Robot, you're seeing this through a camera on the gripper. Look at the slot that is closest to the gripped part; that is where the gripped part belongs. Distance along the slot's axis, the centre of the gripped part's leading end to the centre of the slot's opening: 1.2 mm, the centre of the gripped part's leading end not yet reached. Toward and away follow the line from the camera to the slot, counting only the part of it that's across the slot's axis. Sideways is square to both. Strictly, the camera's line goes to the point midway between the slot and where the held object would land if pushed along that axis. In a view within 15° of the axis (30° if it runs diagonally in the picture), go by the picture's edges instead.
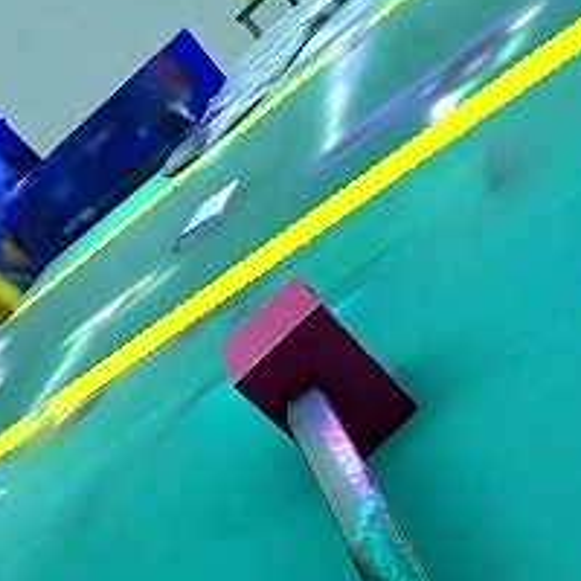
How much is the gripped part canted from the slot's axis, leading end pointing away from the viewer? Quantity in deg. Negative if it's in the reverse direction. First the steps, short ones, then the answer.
Leading end at (300, 397)
50 mm back along its center line: (355, 503)
If it were straight, that would be at (351, 497)
The difference has a component of 7.6 px away from the viewer
At about 3.73 px/mm, that's 7.6 / 3.73 = 2.0 mm
Its back end leans asin(2.0 / 50) = 2° that way, so its leading end points toward the viewer
Final answer: -2
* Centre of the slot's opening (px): (297, 390)
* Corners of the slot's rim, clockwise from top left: (275, 404), (312, 369), (320, 377), (283, 411)
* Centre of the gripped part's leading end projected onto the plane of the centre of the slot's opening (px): (299, 395)
